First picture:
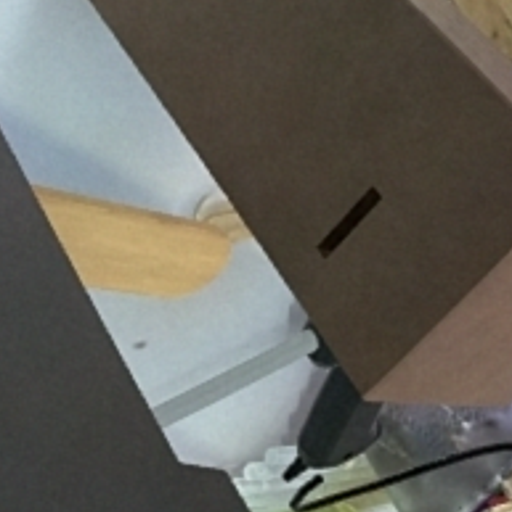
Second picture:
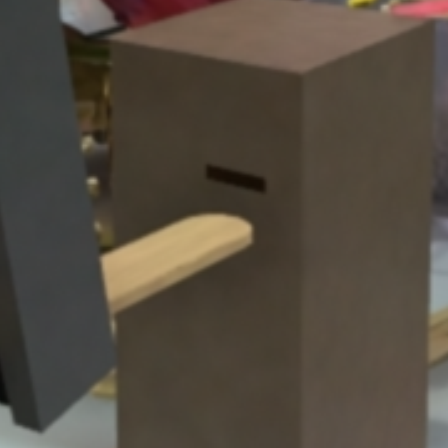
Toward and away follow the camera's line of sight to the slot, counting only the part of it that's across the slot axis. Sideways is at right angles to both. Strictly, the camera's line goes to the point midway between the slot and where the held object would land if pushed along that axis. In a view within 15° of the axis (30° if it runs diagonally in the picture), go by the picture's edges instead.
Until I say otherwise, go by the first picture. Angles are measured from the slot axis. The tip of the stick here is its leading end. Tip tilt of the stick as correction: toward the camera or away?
As correction, the tip should be tilted 2° toward the camera.
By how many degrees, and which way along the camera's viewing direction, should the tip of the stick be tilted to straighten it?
2° toward the camera
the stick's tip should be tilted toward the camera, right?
yes
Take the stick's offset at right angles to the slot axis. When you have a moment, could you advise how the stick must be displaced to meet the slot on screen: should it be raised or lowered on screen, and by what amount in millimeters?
Raised, 9.3 mm
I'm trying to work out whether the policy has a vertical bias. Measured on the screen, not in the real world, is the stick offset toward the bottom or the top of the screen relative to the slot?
Bottom
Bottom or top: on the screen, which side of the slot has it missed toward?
bottom
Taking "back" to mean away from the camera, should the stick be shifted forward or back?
forward
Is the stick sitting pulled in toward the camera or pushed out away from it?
Pushed out away from the camera, 5.9 mm.
